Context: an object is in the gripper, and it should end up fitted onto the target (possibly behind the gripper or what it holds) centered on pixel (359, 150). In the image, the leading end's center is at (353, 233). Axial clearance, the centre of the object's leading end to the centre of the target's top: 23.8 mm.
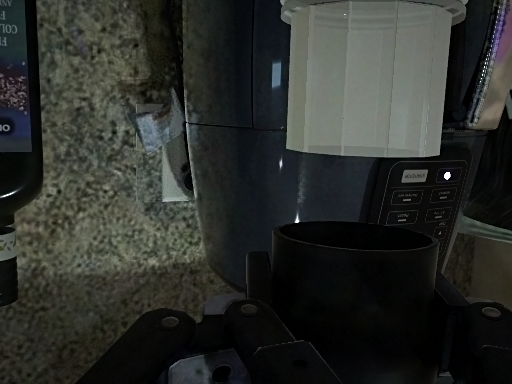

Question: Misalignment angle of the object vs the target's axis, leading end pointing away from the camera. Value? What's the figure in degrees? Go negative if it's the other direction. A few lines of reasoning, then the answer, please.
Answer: Leading end at (353, 233)
30 mm back along its center line: (348, 333)
If it were straight, that would be at (347, 331)
The difference has a component of 2.4 px toward the camera
At about 1.45 px/mm, that's 2.4 / 1.45 = 1.7 mm
Its back end leans asin(1.7 / 30) = 3° that way, so its leading end points away from the camera
=> 3
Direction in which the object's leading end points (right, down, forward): [0.03, -0.99, -0.11]
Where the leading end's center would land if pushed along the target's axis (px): (359, 150)
